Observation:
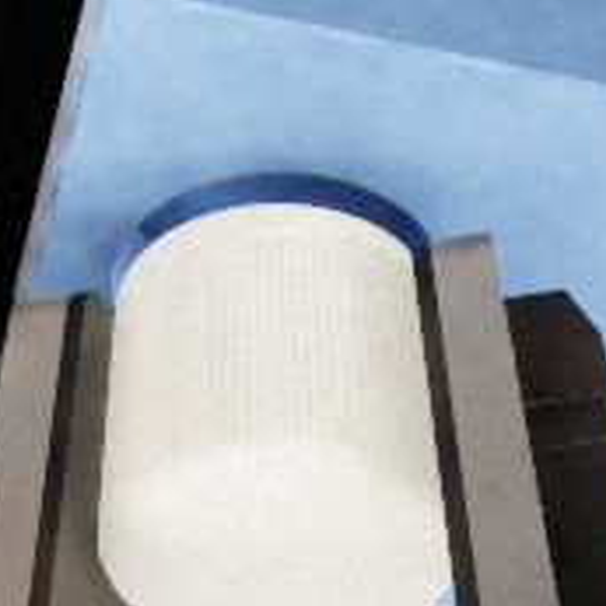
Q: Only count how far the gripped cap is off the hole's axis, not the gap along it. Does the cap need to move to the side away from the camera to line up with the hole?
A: Yes

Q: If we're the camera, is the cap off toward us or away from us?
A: toward us

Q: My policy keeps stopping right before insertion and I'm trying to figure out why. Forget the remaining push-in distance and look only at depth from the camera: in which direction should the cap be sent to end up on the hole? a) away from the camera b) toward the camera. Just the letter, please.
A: a
